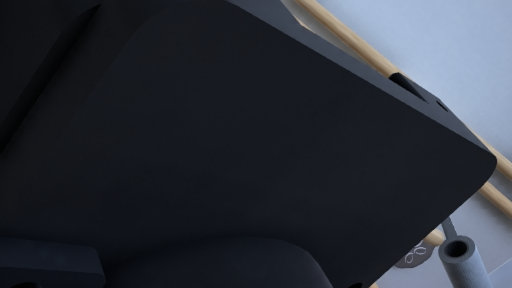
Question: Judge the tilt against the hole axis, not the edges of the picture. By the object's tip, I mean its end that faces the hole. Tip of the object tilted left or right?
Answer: Right
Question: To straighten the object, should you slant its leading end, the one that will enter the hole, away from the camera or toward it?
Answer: toward
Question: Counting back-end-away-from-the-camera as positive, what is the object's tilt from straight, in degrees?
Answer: -13 degrees
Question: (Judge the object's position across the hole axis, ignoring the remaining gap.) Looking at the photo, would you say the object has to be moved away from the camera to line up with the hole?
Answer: No
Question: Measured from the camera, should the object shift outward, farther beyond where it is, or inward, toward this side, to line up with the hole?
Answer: Inward
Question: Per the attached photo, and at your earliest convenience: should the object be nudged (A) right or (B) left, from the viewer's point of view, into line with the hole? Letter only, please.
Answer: A
